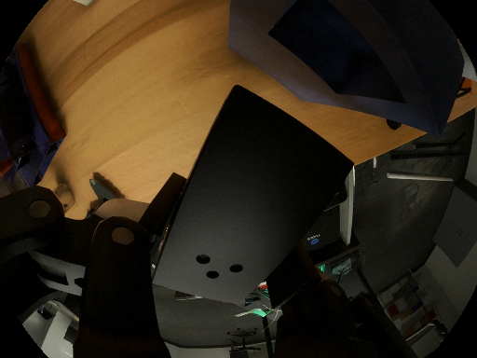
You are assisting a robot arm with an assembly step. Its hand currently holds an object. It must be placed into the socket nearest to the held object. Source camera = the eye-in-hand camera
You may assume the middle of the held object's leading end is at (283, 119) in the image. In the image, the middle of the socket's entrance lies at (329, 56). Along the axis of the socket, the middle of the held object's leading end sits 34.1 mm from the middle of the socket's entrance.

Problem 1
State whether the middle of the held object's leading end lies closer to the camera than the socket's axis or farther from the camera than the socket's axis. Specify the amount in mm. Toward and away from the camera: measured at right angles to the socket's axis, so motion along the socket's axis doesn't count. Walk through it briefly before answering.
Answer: Leading end at (283, 119), socket at (329, 56)
Gap along the axis ≈ 34.1 mm
Pushed straight in, it lands at (330, 55)
Its miss has a component of 0.9 px closer to the camera
Scale that way ≈ 1.1 px/mm
Offset = 0.9 / 1.1 = 0.8 mm
Answer: 0.8 mm closer

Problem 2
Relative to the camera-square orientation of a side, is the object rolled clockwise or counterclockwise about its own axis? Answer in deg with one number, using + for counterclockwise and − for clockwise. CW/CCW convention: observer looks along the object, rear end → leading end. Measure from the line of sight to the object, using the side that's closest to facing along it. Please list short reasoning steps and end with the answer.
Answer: Across its leading end, its midline runs from (230, 89) to (324, 146)
Square to the camera, that would run from (232, 92) to (331, 150)
So it's rolled about 19° clockwise
Answer: -19

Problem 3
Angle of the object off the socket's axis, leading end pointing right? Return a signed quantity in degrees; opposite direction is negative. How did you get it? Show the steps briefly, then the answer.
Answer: Leading end at (283, 119)
50 mm back along its center line: (223, 219)
If it were straight, that would be at (213, 212)
The difference has a component of 12.5 px right
At about 2.2 px/mm, that's 12.5 / 2.2 = 5.7 mm
Its rear end leans asin(5.7 / 50) = 7° that way, so its leading end points left
Answer: -7

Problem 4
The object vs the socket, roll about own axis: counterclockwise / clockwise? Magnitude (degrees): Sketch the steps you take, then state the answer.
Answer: Across its leading end, its midline runs from (230, 89) to (324, 146)
Matched to the socket, that would run from (230, 89) to (324, 146)
So it's rolled about 0°
Answer: 0°

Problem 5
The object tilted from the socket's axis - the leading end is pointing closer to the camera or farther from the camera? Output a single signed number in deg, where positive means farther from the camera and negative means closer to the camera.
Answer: 1
